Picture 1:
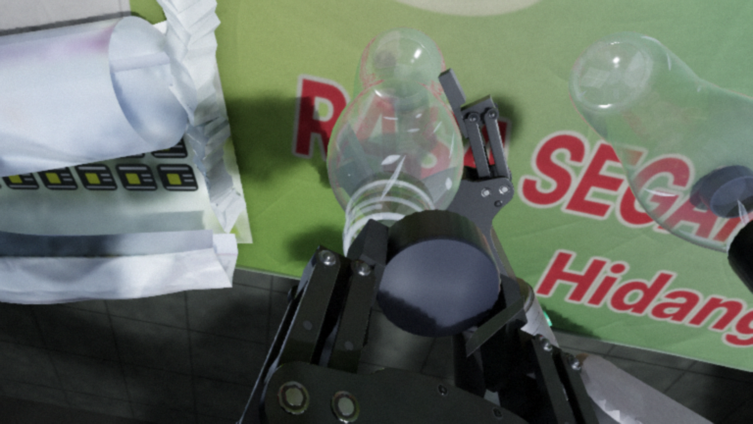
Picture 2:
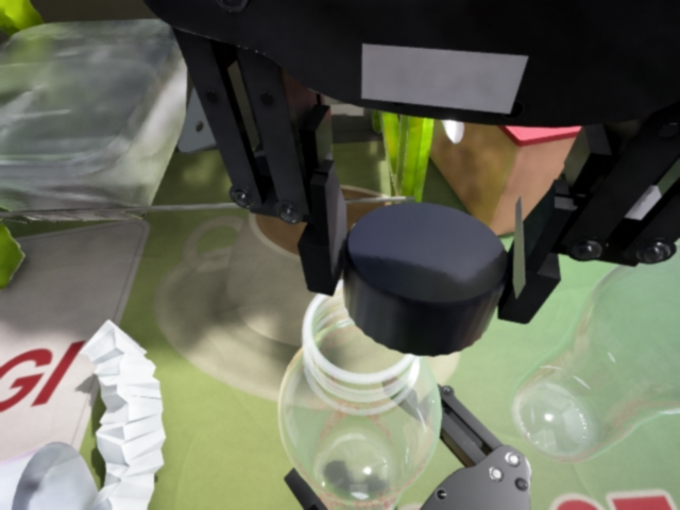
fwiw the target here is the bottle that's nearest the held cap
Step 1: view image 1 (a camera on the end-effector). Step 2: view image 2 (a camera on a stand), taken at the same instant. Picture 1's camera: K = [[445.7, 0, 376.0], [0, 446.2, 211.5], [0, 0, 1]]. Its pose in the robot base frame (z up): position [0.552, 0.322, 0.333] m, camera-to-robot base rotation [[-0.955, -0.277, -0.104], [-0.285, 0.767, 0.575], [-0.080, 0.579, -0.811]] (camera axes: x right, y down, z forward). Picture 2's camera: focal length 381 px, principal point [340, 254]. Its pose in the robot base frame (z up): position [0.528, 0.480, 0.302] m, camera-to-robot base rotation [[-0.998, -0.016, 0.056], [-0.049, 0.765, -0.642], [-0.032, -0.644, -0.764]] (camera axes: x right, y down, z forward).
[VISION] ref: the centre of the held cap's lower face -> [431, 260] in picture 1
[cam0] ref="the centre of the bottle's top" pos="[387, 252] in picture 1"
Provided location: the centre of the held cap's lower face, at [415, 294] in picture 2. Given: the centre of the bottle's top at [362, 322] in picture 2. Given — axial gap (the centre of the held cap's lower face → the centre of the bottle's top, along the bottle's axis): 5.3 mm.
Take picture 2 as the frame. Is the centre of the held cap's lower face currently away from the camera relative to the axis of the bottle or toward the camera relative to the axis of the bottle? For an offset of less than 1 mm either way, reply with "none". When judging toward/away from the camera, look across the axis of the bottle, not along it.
Away
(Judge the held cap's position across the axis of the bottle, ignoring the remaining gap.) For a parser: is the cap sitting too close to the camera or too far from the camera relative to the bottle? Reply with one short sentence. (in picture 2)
It is too far from the camera.
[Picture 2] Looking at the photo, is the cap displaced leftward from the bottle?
No
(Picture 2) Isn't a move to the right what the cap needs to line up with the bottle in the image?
No
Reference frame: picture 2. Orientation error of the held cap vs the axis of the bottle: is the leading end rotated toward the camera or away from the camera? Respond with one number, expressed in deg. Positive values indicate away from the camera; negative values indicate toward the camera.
-10
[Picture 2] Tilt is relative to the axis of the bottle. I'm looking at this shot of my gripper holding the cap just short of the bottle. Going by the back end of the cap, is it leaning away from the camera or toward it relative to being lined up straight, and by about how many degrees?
Away from the camera, 10°
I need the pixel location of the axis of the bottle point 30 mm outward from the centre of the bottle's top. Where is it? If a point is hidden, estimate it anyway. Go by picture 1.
[381, 314]
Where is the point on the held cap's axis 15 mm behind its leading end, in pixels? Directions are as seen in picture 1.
[436, 286]
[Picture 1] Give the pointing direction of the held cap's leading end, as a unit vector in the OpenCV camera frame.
[0.00, -0.45, 0.89]
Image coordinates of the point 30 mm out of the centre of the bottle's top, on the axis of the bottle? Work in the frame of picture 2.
[363, 252]
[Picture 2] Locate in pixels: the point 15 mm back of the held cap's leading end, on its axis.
[424, 253]
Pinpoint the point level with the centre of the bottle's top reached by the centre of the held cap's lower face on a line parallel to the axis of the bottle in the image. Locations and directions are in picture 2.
[413, 305]
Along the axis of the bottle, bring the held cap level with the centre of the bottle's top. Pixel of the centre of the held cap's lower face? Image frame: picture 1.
[431, 250]
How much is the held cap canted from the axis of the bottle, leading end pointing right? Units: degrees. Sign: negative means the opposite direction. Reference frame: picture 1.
-4
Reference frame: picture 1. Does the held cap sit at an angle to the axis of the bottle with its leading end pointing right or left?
Left
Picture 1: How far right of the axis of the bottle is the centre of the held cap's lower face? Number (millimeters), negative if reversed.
16
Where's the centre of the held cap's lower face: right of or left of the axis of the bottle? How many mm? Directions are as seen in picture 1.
Right, 16 mm
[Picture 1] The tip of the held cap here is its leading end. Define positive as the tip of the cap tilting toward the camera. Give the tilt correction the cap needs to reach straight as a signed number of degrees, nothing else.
8
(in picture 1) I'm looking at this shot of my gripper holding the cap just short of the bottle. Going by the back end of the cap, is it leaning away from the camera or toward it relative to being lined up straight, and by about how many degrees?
Toward the camera, 8°
